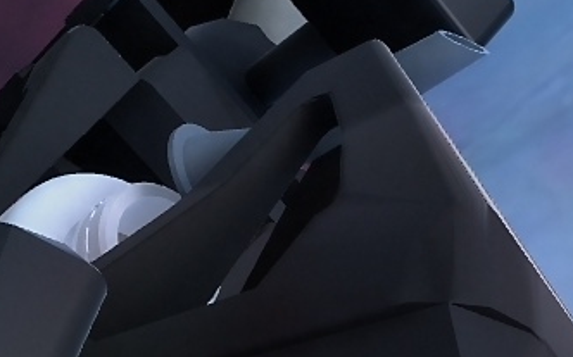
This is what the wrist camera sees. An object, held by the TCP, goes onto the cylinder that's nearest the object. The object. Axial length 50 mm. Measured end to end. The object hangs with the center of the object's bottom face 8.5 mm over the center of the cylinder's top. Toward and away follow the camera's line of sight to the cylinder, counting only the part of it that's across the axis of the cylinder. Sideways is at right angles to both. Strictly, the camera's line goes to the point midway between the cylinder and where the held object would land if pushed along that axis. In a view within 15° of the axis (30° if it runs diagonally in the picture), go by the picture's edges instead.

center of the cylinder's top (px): [166, 247]
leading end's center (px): [212, 185]
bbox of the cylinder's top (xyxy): [101, 181, 225, 320]
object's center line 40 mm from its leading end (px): [420, 66]
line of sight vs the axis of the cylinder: 43.6 deg
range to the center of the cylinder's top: 13.0 cm
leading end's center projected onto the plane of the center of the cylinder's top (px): [182, 206]
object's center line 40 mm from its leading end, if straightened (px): [391, 60]

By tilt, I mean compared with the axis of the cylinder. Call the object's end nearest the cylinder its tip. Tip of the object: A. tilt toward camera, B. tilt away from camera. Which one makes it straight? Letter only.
B

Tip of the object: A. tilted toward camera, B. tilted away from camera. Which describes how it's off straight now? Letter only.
A

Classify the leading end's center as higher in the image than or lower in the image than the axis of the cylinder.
higher

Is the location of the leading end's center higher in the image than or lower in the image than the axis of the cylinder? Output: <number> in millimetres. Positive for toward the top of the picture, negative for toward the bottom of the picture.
4

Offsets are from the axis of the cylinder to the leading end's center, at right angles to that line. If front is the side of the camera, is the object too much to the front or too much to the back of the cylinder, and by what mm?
Too much to the back, 8 mm.
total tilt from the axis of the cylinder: 15.2 deg
